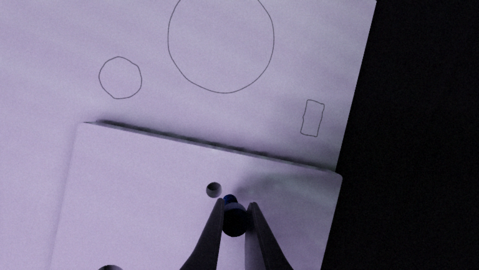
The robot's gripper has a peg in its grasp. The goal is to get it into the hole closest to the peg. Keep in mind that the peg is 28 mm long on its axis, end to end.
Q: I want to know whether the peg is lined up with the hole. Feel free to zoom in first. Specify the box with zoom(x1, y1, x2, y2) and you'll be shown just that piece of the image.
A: zoom(180, 150, 280, 250)
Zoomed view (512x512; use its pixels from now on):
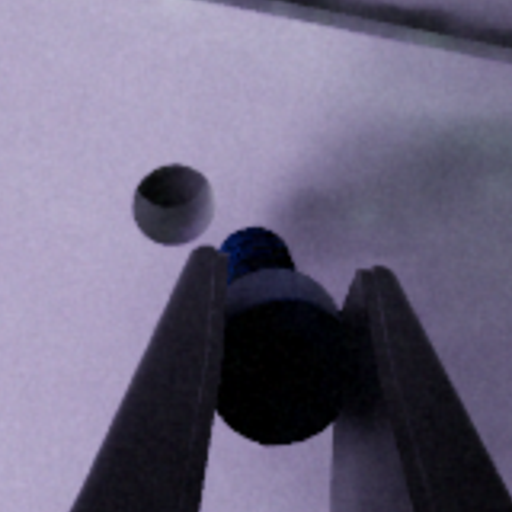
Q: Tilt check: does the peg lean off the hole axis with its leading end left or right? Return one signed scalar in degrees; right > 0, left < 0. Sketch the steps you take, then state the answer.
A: Leading end at [252, 262]
20 mm back along its center line: [272, 336]
If it were straight, that would be at [275, 342]
The difference has a component of 1.4 px left
At about 11.53 px/mm, that's 1.4 / 11.53 = 0.1 mm
Its back end leans asin(0.1 / 20) = 0° that way
Answer: 0
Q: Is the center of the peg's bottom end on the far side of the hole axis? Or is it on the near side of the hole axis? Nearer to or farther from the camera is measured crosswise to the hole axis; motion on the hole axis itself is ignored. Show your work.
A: Leading end at [252, 262], hole at [174, 205]
Gap along the axis ≈ 9.3 mm
Pushed straight in, it lands at [243, 233]
Its miss has a component of 43.8 px to the far side
Scale that way ≈ 8.85 px/mm
Offset = 43.8 / 8.85 = 4.9 mm
Answer: Far side
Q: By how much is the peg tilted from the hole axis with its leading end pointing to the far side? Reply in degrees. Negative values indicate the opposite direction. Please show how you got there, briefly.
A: If it were straight, the peg would be seen about 21° from end-on
It's seen about 19° from end-on
Its back end leans 21 - 19 = 2° to the near side, so its leading end points to the far side
Answer: 2
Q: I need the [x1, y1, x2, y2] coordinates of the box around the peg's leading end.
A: [213, 224, 289, 300]
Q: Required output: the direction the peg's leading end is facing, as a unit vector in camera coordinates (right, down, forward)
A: [-0.13, -0.05, 0.99]
